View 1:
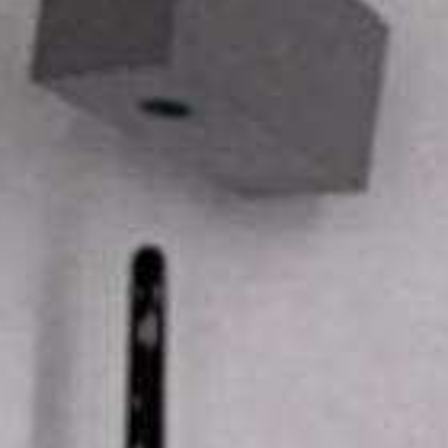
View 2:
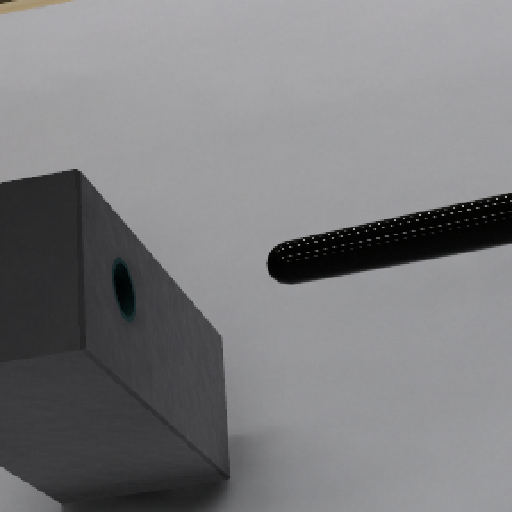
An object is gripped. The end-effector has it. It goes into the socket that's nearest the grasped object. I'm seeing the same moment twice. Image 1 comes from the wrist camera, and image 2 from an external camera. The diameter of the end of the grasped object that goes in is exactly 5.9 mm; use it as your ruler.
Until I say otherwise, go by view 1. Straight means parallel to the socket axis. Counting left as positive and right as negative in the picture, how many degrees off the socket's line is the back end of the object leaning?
-7°
